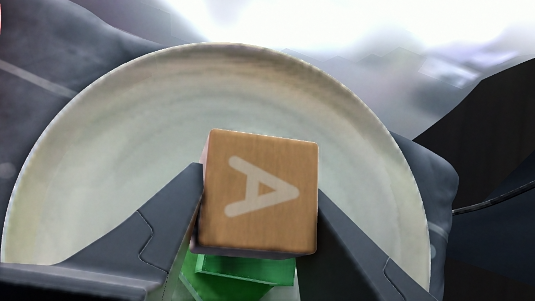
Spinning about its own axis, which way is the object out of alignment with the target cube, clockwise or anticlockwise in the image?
It's out anticlockwise.
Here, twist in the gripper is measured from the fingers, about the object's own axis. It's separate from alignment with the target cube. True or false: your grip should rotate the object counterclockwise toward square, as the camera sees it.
False
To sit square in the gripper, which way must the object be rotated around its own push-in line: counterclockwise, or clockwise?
It must be rotated clockwise, by 5 degrees.
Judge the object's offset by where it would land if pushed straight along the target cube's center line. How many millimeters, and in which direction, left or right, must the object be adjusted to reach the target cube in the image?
7 mm, right
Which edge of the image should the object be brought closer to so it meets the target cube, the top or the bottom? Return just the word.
bottom
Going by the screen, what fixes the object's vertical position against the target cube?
Bring it lower
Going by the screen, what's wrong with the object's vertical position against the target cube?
It's high
